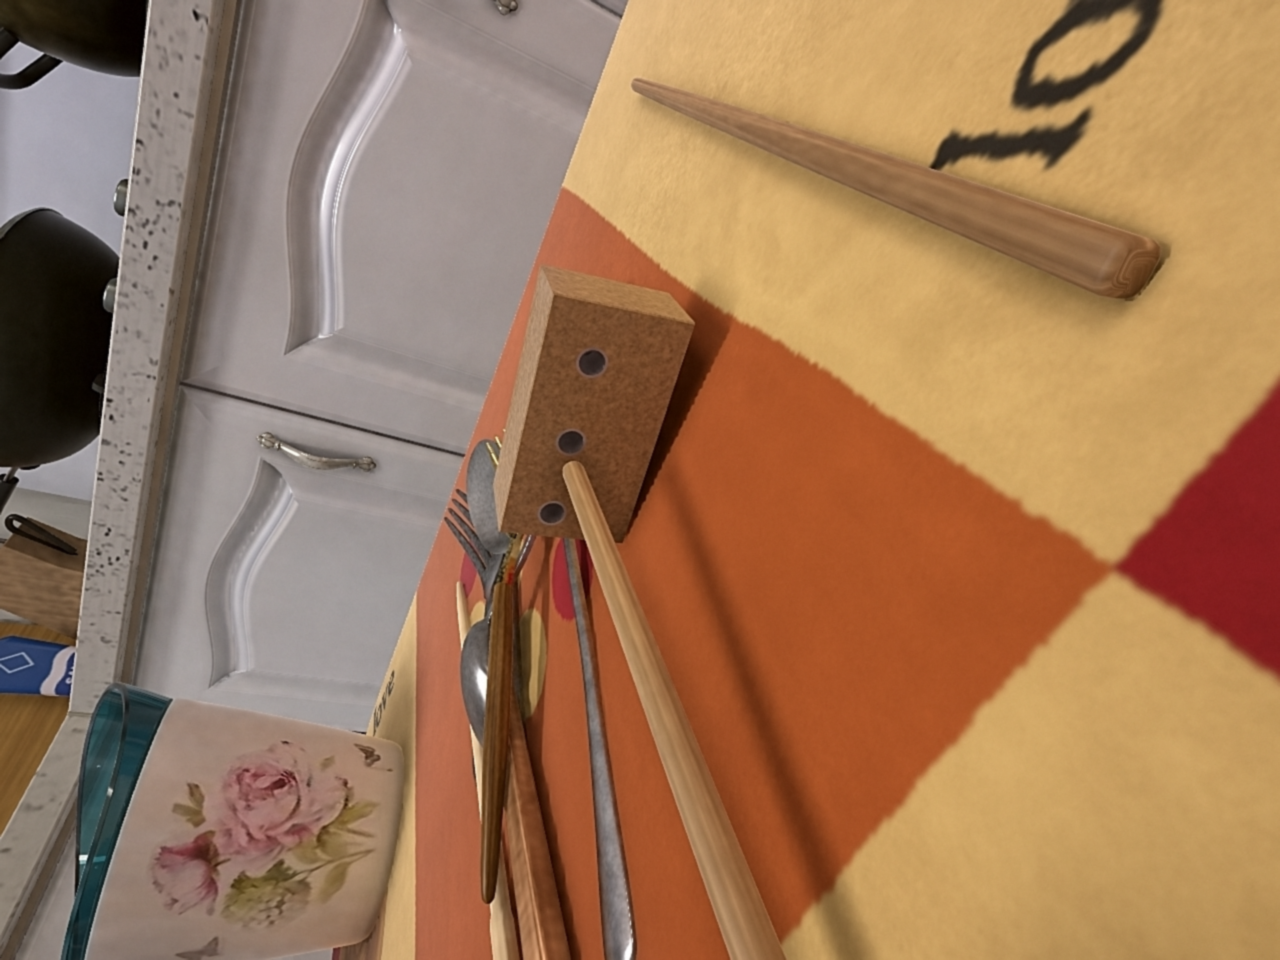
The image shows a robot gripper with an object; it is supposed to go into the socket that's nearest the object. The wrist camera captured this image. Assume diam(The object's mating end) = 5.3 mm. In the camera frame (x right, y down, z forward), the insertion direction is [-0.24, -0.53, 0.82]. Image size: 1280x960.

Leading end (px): (572, 468)
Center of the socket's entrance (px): (571, 442)
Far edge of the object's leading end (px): (574, 476)
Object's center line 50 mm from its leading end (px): (633, 630)
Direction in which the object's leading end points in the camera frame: [-0.30, -0.61, 0.74]
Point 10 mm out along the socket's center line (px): (577, 463)
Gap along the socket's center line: 5.6 mm
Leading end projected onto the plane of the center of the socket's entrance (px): (568, 456)
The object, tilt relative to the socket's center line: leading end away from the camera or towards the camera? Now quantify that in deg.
Towards, 7.2°
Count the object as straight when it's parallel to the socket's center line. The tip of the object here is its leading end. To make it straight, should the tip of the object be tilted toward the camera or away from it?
The tip should be tilted 7.2° away from the camera.
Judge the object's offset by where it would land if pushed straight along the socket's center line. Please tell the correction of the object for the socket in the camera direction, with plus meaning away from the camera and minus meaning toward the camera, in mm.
-3.5 mm
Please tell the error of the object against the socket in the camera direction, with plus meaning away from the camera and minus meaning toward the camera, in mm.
+3.5 mm
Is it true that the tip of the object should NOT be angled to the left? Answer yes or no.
yes
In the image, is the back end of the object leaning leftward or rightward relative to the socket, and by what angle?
Rightward, 2.3°
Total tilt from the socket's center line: 7.5°
